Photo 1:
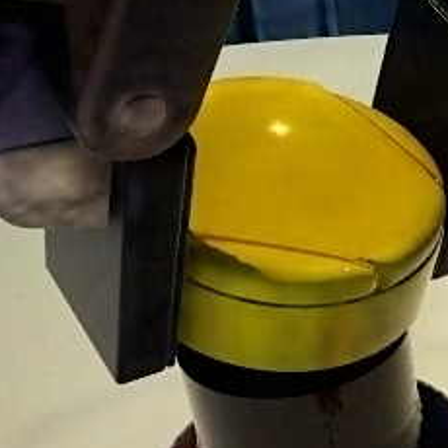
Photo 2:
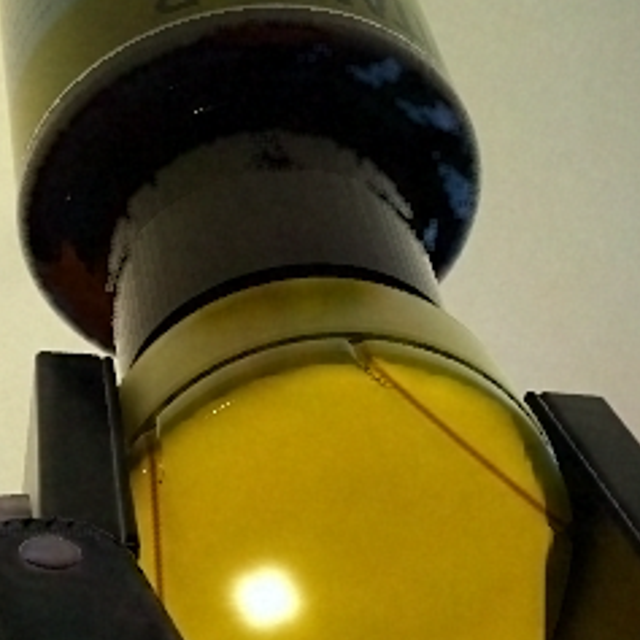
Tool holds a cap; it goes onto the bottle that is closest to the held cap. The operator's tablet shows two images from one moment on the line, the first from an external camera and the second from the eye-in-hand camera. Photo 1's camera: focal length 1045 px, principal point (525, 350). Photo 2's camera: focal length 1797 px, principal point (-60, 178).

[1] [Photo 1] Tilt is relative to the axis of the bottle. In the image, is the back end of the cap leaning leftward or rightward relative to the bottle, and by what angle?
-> Rightward, 11°
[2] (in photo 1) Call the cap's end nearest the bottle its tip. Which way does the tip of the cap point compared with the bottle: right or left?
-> Left
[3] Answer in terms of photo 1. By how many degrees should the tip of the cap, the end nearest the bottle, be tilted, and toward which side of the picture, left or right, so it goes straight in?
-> 11° to the right
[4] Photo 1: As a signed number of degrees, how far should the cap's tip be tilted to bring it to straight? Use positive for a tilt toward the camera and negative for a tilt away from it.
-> +15°
